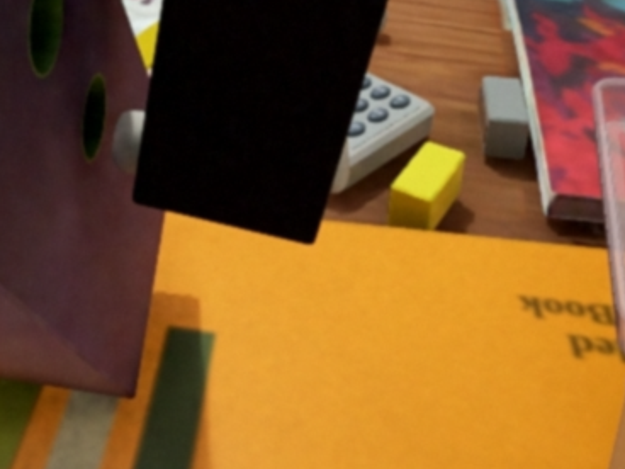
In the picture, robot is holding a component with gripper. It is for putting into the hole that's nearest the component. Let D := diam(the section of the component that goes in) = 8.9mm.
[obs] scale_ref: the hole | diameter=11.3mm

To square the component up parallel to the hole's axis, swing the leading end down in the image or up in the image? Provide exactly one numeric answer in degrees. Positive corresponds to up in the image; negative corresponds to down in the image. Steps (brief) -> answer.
Leading end at [113, 140]
30 mm back along its center line: [334, 159]
If it were straight, that would be at [334, 164]
The difference has a component of 5.4 px up in the image
At about 7.66 px/mm, that's 5.4 / 7.66 = 0.7 mm
Its tail end leans asin(0.7 / 30) = 1° that way, so its leading end points down in the image
So: 1
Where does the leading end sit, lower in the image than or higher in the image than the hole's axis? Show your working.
Leading end at [113, 140], hole at [94, 117]
Gap along the axis ≈ 2.6 mm
Pushed straight in, it lands at [95, 138]
Its miss has a component of 21.1 px down in the image
Scale that way ≈ 7.32 px/mm
Offset = 21.1 / 7.32 = 2.9 mm
So: lower
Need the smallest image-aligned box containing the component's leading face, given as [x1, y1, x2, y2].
[106, 111, 121, 170]
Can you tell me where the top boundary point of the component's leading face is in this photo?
[116, 110]
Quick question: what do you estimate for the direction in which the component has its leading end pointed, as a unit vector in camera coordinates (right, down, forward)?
[-0.98, -0.06, 0.20]
